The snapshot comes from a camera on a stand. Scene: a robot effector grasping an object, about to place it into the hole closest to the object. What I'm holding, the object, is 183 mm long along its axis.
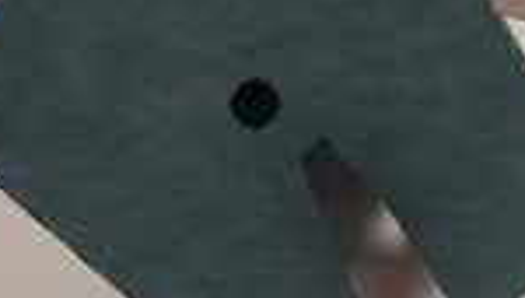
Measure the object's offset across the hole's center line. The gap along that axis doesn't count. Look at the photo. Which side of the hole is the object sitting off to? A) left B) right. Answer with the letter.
B
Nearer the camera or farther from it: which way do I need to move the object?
Nearer the camera.
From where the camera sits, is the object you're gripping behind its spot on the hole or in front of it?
Behind
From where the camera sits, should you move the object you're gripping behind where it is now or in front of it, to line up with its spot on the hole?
In front
